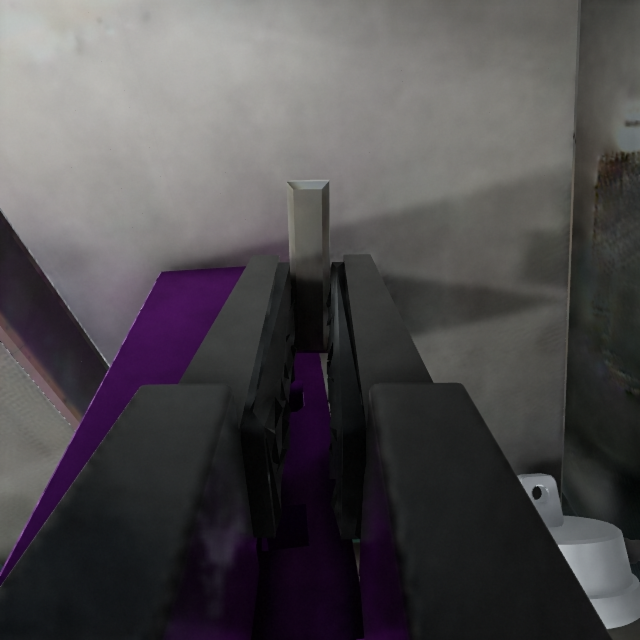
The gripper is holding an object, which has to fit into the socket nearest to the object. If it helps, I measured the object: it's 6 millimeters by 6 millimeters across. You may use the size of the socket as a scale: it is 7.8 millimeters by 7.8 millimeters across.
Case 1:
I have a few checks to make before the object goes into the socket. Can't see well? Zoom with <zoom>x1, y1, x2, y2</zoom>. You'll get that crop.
<zoom>150, 110, 510, 470</zoom>
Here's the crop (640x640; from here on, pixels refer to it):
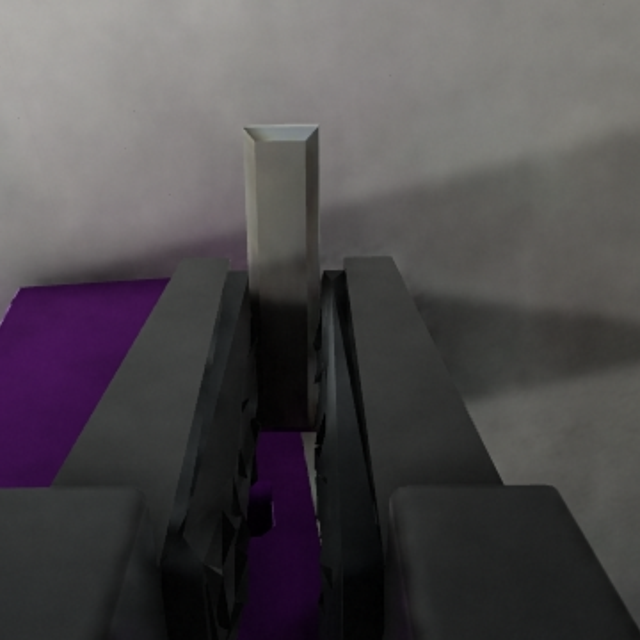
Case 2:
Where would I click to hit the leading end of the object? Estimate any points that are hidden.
(288, 423)
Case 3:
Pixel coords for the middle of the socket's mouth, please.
(232, 510)
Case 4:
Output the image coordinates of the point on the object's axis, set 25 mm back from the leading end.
(282, 147)
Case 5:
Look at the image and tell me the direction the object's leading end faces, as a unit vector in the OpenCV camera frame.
[0.01, 0.93, 0.35]
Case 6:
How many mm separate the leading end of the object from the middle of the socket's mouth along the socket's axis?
7.0 mm
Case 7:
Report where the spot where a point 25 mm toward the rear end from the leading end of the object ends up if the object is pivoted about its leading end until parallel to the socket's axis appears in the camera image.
(277, 156)
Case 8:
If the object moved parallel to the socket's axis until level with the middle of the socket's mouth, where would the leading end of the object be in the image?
(291, 481)
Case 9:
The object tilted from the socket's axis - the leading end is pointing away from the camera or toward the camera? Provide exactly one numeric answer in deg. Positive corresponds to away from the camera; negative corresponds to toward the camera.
-10
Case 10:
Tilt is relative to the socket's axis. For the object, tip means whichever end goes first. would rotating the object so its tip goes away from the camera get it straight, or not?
yes
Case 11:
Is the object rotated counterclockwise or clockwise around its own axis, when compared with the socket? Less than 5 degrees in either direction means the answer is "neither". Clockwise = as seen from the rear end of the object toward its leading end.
clockwise
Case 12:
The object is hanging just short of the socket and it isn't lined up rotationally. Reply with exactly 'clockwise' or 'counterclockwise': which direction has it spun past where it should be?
clockwise
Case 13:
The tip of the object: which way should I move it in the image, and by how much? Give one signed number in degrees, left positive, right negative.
-2°
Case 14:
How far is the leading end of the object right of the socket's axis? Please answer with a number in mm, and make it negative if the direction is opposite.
5.9
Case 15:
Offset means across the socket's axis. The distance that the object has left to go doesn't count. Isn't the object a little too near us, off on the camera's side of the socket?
No
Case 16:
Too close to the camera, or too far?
Too far.
